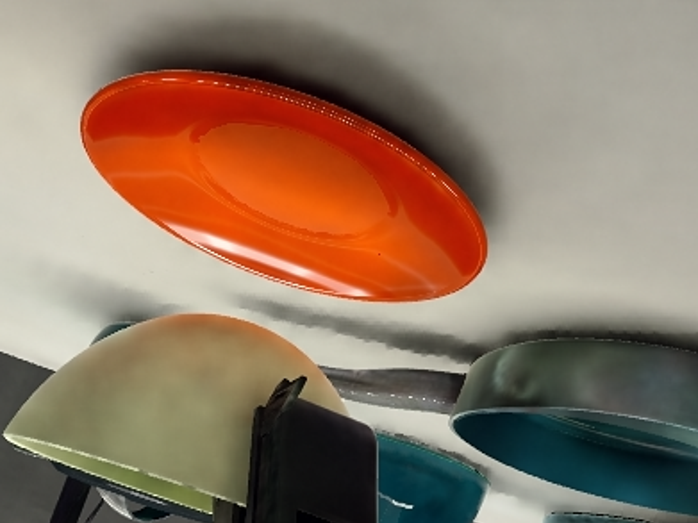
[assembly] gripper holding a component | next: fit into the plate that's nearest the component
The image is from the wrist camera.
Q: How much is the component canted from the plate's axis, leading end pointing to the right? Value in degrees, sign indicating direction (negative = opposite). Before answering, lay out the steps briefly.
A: Leading end at (248, 333)
30 mm back along its center line: (206, 455)
If it were straight, that would be at (204, 455)
The difference has a component of 1.8 px to the right
At about 4.51 px/mm, that's 1.8 / 4.51 = 0.4 mm
Its tail end leans asin(0.4 / 30) = 1° that way, so its leading end points to the left
Answer: -1
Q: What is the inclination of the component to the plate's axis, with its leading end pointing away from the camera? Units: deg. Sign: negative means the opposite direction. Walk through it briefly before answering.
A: If it were straight, the component would be seen about 75° from end-on
It's seen about 74° from end-on
Its tail end leans 75 - 74 = 1° nearer to the camera, so its leading end points further from the camera
Answer: 1
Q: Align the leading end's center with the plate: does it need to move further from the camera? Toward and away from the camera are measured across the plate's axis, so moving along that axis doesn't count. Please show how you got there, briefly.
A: Leading end at (248, 333), plate at (287, 215)
Gap along the axis ≈ 32.5 mm
Pushed straight in, it lands at (293, 208)
Its miss has a component of 8.9 px nearer to the camera
Scale that way ≈ 1.78 px/mm
Offset = 8.9 / 1.78 = 5.0 mm
Answer: Yes
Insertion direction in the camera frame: [0.32, -0.93, 0.17]
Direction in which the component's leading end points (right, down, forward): [0.30, -0.93, 0.19]
